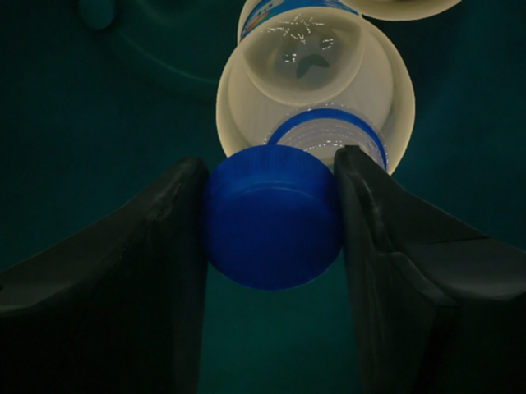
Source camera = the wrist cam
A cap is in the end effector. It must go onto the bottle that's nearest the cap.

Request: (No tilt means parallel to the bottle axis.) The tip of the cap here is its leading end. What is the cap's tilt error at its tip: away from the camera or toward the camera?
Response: The tip is off by 8.8° toward the camera.
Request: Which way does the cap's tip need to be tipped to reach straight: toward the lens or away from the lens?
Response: Away from the lens, by 8.8°.
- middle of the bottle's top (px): (328, 192)
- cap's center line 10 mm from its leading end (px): (272, 231)
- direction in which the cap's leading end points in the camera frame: [0.00, -0.55, 0.84]
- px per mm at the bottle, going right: 4.5
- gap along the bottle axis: 4.0 mm
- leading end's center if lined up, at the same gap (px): (329, 199)
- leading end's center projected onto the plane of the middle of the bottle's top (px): (271, 197)
